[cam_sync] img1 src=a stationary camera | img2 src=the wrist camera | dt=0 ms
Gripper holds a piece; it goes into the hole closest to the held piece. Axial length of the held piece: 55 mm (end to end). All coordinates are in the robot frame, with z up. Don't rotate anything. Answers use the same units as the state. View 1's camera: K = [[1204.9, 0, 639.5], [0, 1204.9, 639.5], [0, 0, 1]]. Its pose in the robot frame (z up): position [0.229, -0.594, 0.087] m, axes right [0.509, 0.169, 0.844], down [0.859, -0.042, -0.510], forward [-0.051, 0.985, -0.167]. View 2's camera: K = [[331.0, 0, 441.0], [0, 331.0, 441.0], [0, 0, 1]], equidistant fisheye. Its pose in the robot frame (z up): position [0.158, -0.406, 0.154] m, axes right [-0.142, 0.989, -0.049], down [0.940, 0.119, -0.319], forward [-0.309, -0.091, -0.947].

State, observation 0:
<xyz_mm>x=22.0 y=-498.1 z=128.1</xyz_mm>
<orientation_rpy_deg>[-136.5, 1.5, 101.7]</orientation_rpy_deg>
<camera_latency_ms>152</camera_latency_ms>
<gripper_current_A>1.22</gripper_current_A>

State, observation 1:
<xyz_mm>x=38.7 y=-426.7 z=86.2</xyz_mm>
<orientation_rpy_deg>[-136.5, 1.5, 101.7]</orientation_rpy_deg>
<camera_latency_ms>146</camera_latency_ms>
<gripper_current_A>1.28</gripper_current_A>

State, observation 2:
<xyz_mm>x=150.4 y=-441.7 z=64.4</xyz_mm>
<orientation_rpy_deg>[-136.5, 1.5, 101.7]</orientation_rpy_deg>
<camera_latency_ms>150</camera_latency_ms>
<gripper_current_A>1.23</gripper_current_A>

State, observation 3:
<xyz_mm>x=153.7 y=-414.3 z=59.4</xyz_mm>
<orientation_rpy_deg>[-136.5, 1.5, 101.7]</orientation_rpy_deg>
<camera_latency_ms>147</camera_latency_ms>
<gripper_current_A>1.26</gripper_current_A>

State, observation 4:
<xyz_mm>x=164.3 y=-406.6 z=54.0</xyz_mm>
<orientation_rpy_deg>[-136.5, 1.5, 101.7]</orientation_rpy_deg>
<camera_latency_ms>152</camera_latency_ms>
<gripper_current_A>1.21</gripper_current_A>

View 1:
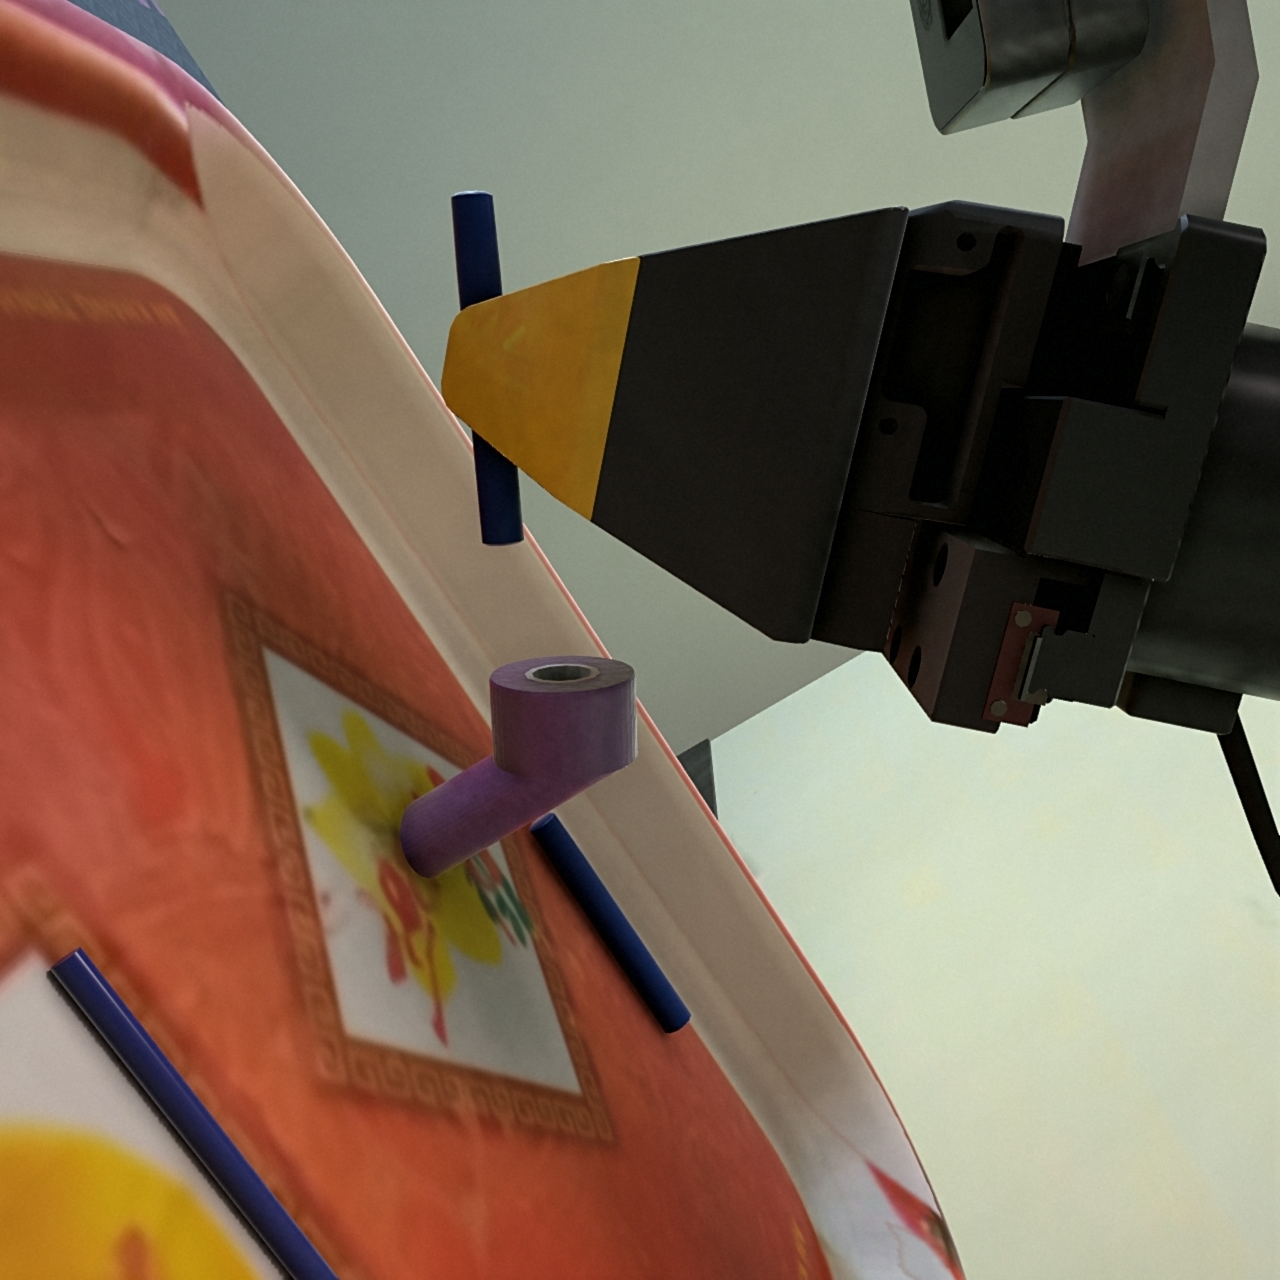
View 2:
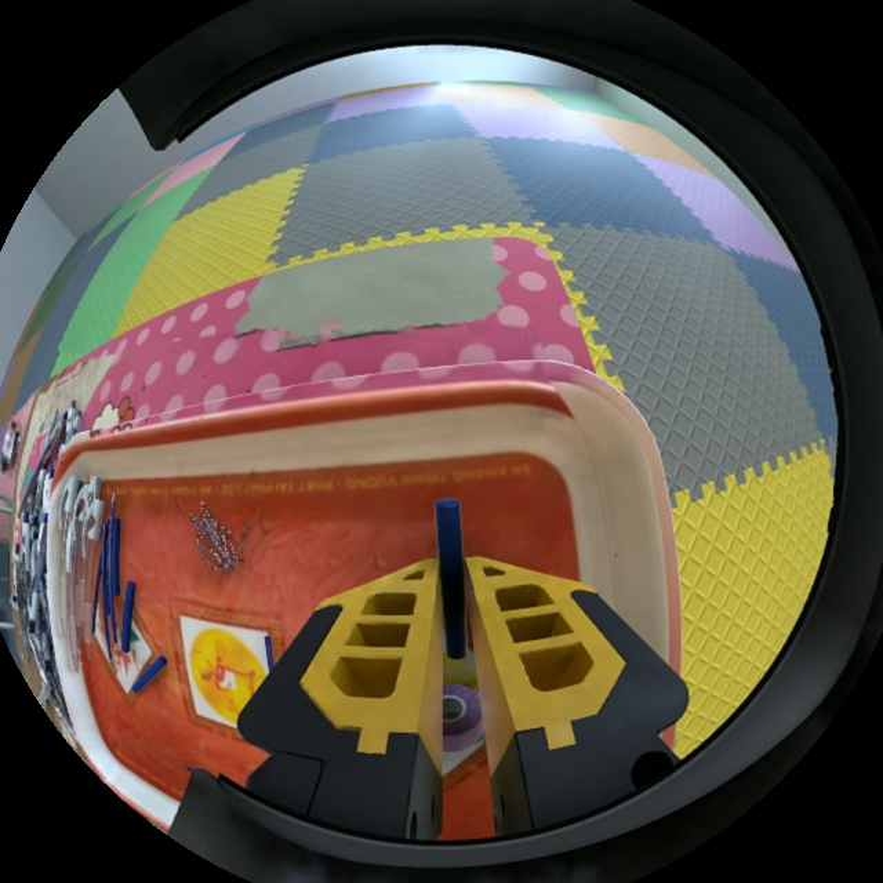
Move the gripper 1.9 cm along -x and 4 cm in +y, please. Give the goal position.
x=145.3 y=-366.6 z=54.0
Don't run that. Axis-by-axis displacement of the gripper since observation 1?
x=125.6 y=20.1 z=-32.2
